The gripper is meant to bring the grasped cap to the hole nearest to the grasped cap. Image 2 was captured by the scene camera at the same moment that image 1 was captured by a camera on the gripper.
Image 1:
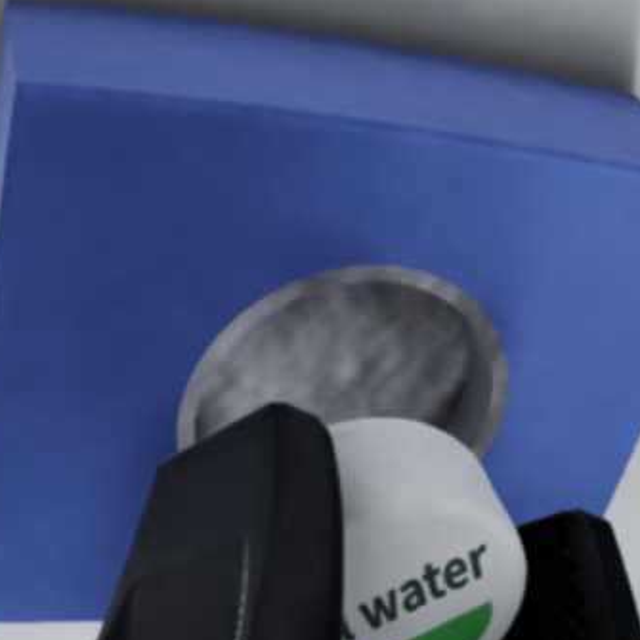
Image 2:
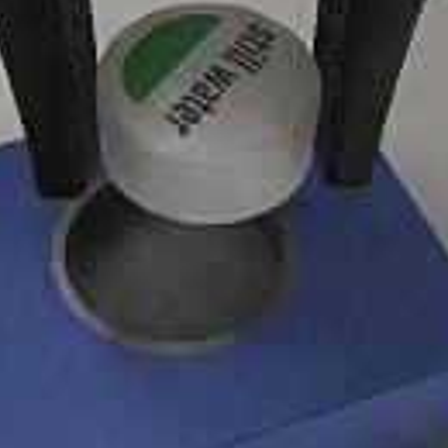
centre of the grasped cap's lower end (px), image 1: (350, 539)
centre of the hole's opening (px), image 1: (347, 417)
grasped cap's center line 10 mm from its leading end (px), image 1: (379, 604)
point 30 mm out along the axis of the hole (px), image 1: (430, 587)
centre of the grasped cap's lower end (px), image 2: (206, 141)
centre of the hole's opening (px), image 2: (175, 249)
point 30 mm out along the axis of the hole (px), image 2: (174, 108)
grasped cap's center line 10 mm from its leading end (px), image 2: (208, 86)
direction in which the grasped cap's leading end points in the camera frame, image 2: [-0.03, 0.47, 0.88]
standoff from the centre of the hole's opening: 20.9 mm
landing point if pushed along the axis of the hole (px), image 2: (203, 233)
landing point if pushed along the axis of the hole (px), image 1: (301, 425)

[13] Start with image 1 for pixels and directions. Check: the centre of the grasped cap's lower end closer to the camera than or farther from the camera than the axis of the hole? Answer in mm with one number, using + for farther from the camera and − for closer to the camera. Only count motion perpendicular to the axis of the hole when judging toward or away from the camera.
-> -1.9

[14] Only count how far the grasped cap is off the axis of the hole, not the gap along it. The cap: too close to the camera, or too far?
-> Too close

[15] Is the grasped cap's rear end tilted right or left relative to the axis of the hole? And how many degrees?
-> 0 degrees
